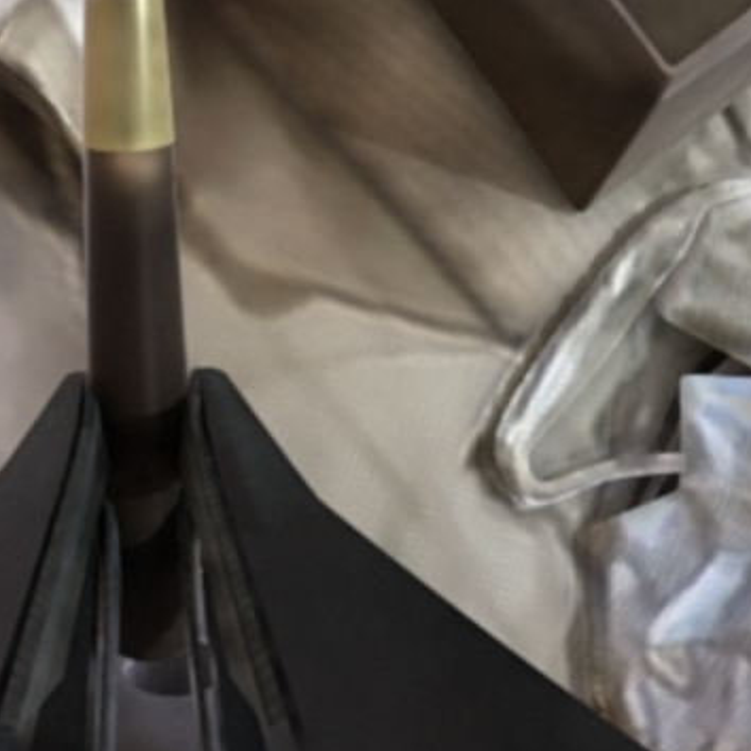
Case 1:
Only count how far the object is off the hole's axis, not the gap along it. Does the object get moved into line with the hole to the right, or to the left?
right
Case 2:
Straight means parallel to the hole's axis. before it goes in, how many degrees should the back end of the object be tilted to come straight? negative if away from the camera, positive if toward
-12°
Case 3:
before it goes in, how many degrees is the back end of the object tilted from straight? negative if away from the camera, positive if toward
+12°
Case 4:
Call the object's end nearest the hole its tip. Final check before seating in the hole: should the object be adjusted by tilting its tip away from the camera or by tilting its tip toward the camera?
It should be adjusted by tilting its tip 12° toward the camera.
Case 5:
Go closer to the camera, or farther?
Farther.
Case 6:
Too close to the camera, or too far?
Too close.
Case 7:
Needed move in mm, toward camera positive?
-2.3 mm
